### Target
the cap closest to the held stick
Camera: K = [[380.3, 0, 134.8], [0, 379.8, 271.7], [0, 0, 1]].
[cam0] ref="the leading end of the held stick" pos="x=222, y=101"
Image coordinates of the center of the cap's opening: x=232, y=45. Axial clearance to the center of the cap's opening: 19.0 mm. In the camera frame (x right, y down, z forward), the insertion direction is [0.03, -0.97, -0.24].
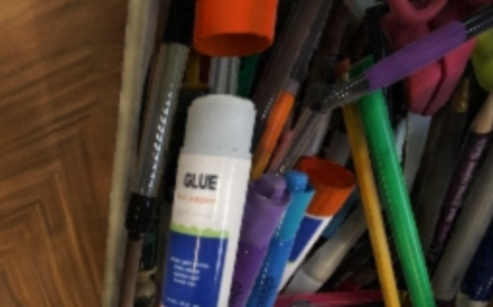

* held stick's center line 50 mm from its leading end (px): x=205, y=238
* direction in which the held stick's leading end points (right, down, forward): [0.09, -0.98, -0.20]
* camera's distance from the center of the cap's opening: 16.2 cm
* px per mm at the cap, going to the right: 2.9
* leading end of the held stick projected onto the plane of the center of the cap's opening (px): x=227, y=43
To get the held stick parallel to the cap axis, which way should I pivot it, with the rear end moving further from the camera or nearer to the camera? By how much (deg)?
further, 3°
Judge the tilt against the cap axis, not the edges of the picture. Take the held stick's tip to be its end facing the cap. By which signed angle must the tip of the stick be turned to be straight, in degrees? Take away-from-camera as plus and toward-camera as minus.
-3°
